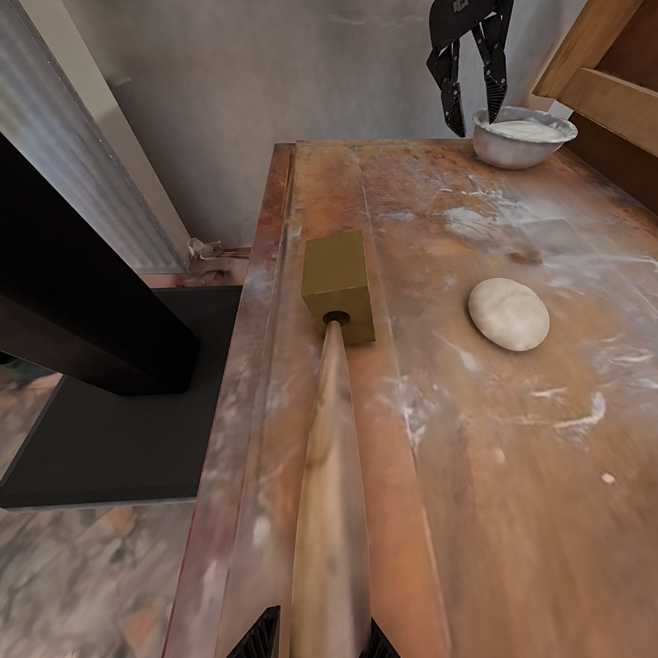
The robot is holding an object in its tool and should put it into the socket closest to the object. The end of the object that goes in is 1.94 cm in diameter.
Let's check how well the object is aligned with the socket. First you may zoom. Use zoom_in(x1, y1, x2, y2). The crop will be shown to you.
zoom_in(280, 310, 410, 440)
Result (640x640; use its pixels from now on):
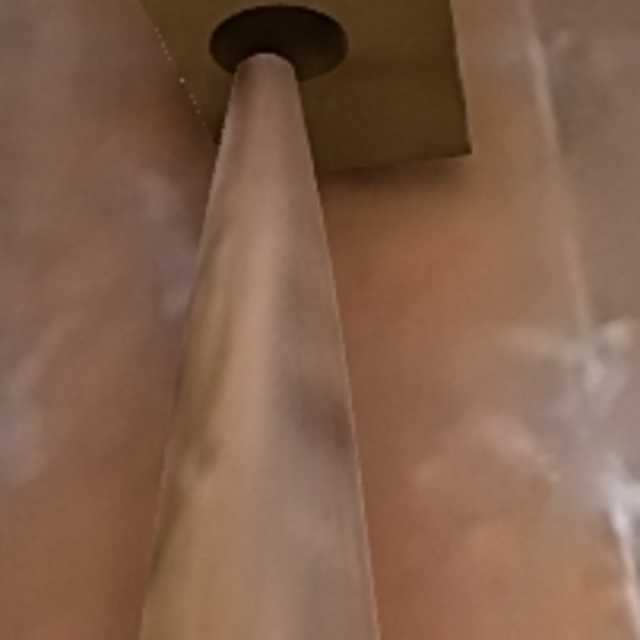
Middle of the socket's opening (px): [278, 46]
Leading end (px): [265, 60]
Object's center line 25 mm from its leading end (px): [263, 210]
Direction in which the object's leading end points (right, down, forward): [0.02, -0.84, 0.54]
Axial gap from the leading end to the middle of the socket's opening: 1.1 mm
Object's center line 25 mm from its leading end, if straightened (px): [265, 210]
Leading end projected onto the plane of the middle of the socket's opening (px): [265, 54]
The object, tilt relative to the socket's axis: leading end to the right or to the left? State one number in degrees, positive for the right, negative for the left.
+1
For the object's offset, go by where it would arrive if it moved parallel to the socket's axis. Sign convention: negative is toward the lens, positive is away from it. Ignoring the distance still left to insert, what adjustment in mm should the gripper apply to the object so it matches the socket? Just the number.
-2.0
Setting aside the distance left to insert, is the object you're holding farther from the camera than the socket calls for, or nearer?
Farther
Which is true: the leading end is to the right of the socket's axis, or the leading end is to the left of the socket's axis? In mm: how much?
2.0 mm left
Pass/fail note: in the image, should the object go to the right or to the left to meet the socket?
To the right
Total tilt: 1 degree
